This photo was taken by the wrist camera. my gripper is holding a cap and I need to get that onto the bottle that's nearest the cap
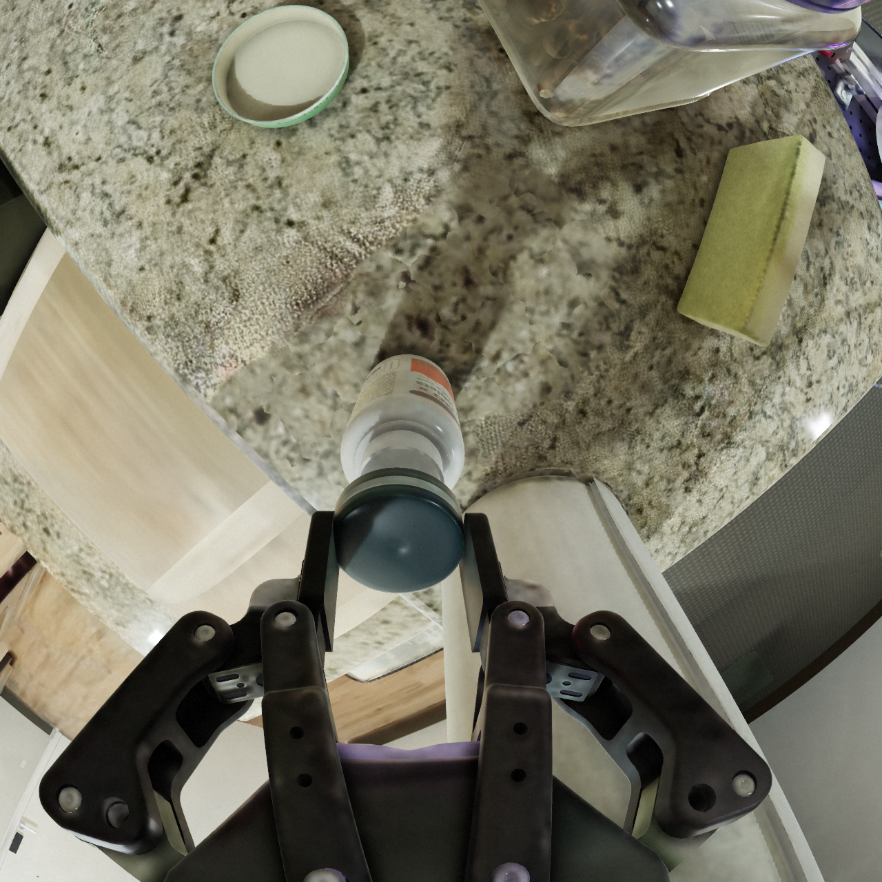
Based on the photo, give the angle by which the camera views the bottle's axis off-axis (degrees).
29.2 degrees
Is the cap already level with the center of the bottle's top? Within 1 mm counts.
No
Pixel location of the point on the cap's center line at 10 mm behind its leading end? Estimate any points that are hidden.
[397, 541]
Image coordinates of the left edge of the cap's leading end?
[334, 516]
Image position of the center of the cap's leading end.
[397, 521]
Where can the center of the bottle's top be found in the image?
[400, 486]
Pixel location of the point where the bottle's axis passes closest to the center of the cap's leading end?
[397, 520]
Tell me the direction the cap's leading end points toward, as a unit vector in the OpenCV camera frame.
[-0.06, -0.46, 0.88]
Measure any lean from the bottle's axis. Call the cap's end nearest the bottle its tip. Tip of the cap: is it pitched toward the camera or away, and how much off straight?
Toward, 4.1°
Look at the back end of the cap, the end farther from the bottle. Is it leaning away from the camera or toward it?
Away
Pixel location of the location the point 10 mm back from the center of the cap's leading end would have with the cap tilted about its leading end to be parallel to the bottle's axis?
[396, 539]
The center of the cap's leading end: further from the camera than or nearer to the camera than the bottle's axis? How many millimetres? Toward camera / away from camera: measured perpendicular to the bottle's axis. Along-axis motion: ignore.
Further, 0.2 mm
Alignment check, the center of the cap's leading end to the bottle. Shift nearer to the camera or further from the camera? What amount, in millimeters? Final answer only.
Nearer, 0.2 mm
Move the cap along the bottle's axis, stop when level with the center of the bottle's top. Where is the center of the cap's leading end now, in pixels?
[400, 486]
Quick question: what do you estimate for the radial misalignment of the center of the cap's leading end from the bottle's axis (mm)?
0.2 mm
